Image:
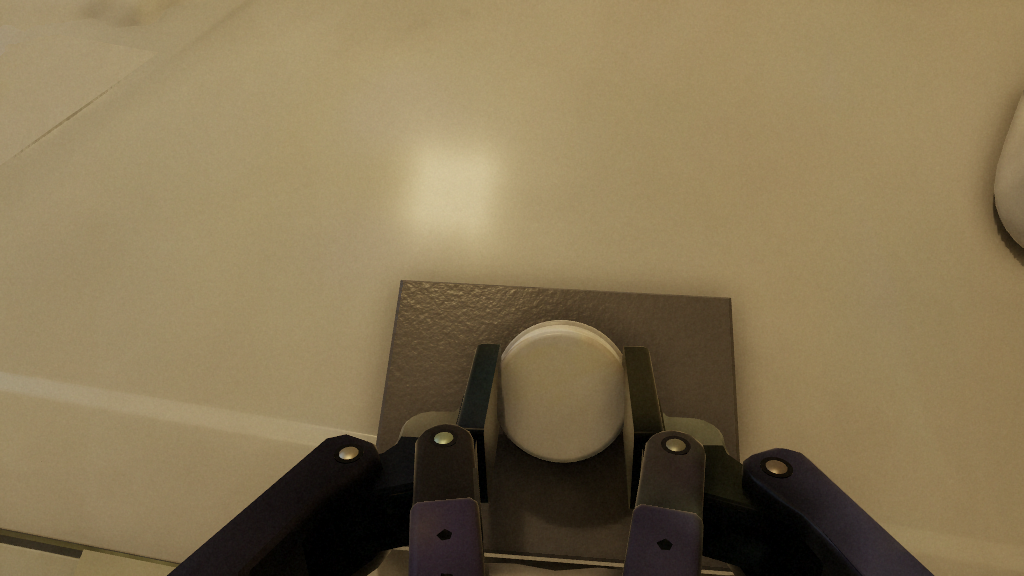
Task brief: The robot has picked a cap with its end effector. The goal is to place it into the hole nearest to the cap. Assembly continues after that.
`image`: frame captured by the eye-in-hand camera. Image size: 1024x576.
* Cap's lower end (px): (562, 384)
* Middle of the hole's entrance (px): (561, 394)
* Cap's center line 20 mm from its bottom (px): (561, 397)
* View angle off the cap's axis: 9°
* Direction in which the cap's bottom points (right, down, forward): [0.09, -0.02, 1.00]
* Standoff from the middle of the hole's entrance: 0.008 m
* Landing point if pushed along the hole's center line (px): (561, 392)
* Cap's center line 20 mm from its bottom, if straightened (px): (565, 362)
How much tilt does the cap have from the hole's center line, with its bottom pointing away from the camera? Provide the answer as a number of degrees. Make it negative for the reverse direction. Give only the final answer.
25
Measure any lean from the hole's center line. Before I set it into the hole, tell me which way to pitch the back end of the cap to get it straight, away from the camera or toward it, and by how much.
Away from the camera by 25°
